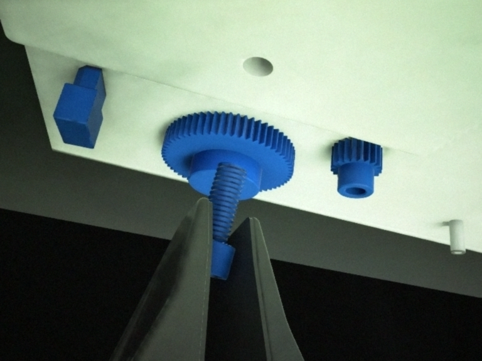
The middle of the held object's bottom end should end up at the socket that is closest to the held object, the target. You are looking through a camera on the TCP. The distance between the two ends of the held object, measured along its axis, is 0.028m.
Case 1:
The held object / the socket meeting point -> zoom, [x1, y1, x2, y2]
[130, 0, 430, 300]
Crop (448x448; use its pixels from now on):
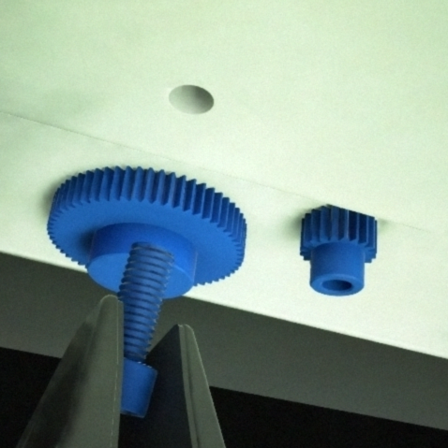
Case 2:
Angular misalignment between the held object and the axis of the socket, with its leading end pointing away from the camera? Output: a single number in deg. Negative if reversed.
-8
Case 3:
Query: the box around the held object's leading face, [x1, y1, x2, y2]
[131, 241, 176, 259]
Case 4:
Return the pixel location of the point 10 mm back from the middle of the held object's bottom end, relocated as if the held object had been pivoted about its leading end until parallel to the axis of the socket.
(145, 303)
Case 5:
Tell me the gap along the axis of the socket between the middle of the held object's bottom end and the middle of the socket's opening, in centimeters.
3.6
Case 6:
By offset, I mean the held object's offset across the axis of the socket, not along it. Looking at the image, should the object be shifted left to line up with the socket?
No
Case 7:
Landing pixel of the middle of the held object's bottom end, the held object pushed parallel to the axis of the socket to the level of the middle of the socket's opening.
(180, 89)
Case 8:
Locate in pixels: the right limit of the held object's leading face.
(176, 257)
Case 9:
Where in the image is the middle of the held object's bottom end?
(153, 250)
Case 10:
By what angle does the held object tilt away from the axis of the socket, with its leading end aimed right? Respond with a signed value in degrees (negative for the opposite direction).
7
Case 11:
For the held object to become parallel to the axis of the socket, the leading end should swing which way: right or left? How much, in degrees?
7° left
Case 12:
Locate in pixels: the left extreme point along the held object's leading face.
(131, 244)
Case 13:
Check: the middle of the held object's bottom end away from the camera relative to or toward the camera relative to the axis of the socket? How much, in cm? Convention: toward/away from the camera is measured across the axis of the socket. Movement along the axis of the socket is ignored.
0.3 cm toward
